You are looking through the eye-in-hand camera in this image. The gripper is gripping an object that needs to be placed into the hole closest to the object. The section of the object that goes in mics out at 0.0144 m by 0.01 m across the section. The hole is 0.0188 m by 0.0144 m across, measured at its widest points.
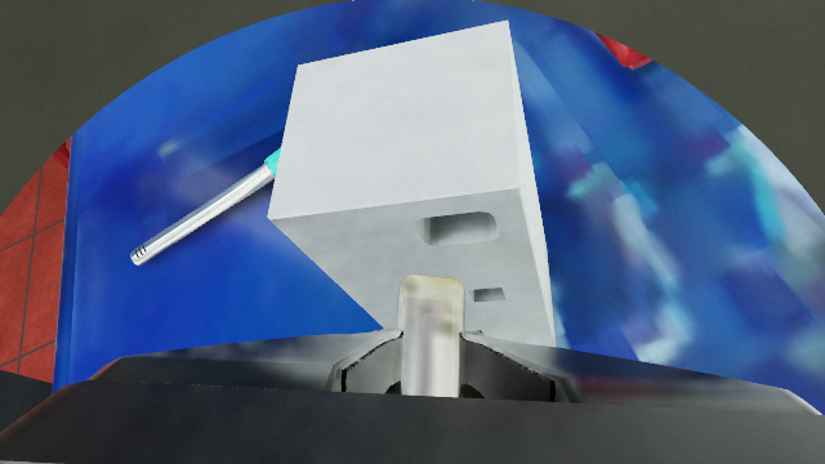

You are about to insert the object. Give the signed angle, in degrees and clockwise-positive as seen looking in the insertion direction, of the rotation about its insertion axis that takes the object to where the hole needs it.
-25.9°

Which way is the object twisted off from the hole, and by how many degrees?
Clockwise, 25.9°

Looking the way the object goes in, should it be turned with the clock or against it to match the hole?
Against it

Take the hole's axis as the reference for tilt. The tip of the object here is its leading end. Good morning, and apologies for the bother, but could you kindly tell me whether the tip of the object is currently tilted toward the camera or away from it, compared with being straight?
Toward

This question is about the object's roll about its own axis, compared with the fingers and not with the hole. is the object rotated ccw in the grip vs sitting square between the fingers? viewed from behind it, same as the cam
no

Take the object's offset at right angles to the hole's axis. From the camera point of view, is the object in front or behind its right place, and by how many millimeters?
Behind, 1.7 mm

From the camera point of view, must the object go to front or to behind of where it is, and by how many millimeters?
To front, 1.7 mm

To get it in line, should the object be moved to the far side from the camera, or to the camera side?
To the camera side, 1.7 mm.

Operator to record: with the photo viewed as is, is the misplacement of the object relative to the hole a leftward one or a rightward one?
Leftward

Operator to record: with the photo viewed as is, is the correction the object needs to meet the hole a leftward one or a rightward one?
Rightward

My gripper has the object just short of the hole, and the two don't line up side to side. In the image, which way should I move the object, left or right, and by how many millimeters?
Right, 6.0 mm
